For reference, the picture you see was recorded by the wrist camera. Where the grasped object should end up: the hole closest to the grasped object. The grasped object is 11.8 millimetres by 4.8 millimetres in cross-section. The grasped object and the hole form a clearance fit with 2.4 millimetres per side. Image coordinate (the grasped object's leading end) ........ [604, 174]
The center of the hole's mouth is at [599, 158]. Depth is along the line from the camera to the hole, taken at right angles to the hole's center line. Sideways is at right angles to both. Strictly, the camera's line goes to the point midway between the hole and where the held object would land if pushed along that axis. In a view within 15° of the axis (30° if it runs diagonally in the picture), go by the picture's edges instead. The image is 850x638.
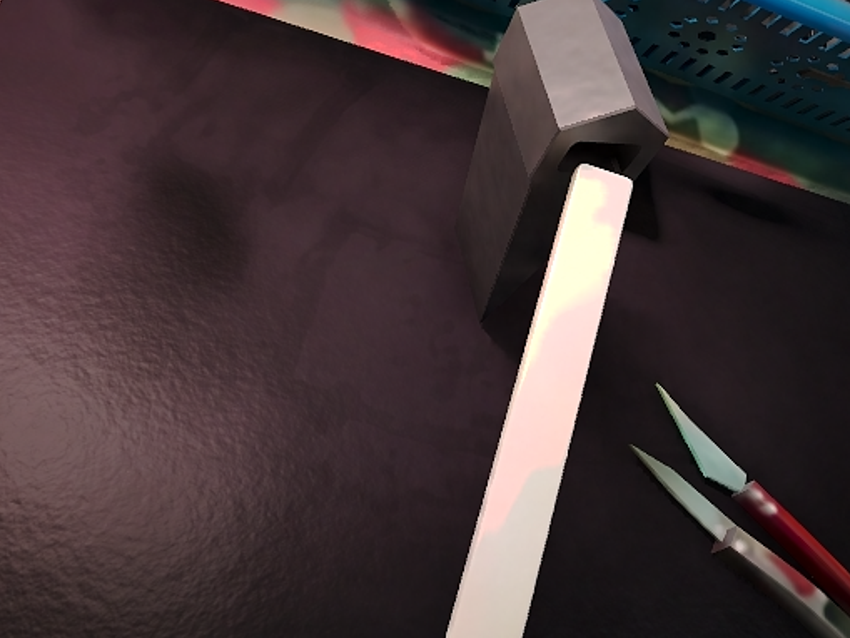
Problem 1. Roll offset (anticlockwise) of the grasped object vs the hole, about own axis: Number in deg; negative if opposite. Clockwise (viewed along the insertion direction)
11

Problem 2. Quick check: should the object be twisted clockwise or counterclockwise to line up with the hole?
clockwise

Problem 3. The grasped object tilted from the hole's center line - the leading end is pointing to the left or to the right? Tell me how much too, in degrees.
right, 29 degrees

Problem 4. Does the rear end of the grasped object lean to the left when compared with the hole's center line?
yes

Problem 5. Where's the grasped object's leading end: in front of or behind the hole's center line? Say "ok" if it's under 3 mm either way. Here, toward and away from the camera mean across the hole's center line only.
ok
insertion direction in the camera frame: [-0.21, -0.89, 0.41]
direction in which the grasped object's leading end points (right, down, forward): [0.28, -0.91, 0.31]
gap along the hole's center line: 4.3 mm
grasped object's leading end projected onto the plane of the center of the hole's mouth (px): [597, 157]
